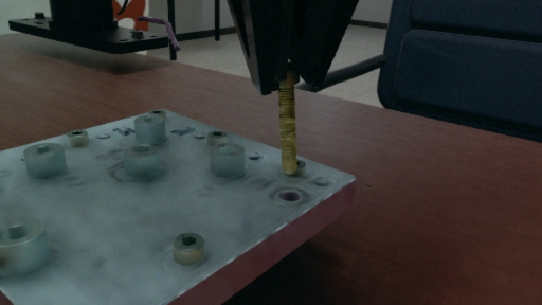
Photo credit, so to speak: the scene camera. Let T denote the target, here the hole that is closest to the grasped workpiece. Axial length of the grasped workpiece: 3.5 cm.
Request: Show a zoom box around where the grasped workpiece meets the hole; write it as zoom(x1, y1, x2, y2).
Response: zoom(190, 40, 370, 220)
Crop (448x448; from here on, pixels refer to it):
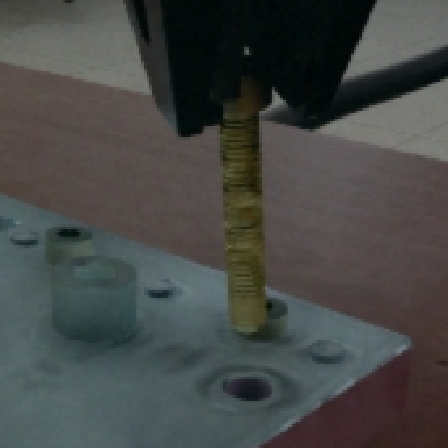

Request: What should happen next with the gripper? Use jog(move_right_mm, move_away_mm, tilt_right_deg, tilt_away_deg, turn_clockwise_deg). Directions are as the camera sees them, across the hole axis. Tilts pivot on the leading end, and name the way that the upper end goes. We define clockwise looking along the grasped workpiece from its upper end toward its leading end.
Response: jog(0.6, 0.6, 5, 5, 0)

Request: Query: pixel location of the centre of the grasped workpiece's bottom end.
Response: [248, 326]

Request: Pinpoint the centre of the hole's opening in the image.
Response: [249, 387]

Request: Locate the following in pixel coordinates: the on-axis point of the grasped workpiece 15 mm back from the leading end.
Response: [244, 221]

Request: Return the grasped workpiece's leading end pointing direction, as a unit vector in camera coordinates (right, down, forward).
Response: [0.06, 0.88, 0.47]

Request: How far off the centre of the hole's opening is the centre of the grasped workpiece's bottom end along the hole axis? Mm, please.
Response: 9 mm

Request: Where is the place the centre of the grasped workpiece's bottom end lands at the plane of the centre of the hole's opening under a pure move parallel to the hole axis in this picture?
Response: [244, 388]
